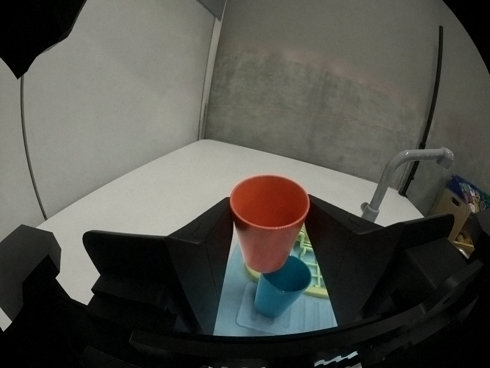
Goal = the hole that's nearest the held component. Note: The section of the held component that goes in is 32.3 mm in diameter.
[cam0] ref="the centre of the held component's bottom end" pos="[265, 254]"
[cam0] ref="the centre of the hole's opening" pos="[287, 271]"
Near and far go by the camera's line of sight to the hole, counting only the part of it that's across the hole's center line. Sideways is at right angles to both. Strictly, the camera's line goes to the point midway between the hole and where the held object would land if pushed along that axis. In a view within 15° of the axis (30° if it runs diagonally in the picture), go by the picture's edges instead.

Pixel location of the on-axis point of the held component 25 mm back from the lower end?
[267, 232]
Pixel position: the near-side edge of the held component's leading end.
[257, 272]
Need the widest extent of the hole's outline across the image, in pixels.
48
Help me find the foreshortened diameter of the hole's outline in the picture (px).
35
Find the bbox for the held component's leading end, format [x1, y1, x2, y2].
[242, 237, 286, 273]
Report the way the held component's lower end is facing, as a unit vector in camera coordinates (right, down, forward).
[0.03, 0.80, 0.60]
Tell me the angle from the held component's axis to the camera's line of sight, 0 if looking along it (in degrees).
32.3
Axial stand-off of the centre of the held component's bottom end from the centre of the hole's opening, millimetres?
16.7 mm
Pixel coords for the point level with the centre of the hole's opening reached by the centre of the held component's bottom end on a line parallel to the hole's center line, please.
[259, 269]
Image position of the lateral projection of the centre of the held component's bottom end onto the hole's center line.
[294, 257]
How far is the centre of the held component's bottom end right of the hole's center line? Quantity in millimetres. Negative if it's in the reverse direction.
-20.3
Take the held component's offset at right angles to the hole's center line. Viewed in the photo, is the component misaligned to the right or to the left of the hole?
Left
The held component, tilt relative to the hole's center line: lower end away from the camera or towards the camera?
Away
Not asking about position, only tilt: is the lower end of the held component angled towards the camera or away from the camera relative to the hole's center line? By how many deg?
15.2° away
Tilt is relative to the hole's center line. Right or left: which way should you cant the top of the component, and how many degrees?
Right, 5.2 degrees
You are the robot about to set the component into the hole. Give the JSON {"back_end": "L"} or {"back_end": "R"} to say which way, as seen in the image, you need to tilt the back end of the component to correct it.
{"back_end": "R"}
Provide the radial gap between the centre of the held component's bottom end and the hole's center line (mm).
21.9
